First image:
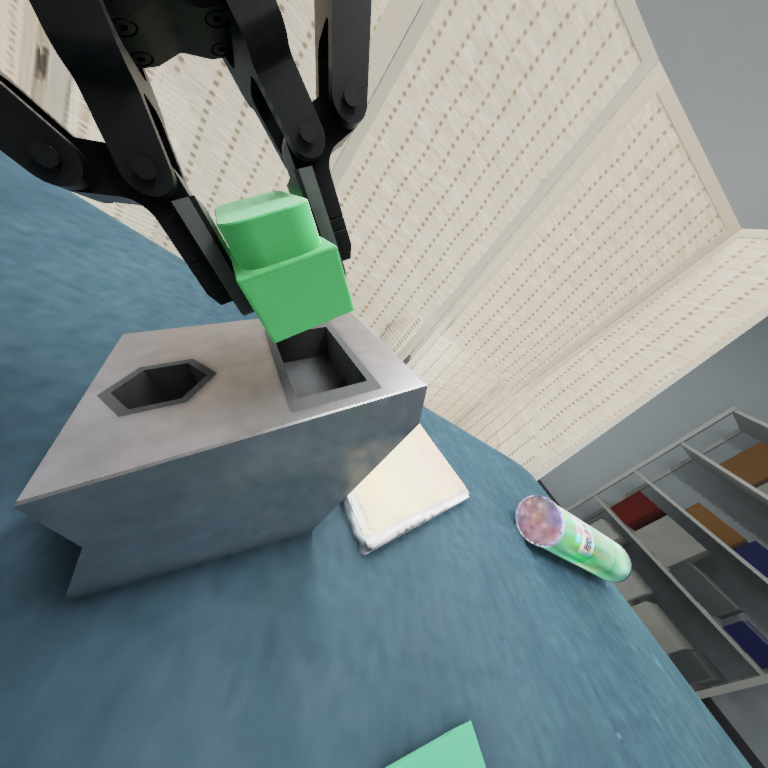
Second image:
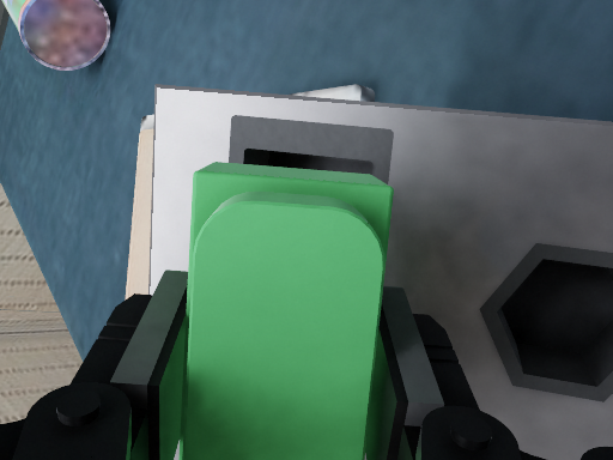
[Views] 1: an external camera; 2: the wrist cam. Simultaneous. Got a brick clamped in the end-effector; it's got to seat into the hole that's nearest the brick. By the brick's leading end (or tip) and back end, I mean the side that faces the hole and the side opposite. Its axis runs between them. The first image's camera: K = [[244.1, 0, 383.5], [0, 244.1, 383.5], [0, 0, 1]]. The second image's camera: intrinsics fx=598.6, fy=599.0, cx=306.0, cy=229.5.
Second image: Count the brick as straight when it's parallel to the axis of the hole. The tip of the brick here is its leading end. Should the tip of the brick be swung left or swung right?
It should be swung right.
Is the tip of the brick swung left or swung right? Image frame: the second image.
It's swung left.
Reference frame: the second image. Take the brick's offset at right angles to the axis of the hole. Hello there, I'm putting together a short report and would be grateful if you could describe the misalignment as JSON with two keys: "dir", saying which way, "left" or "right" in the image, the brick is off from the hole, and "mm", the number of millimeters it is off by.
{"dir": "right", "mm": 5}
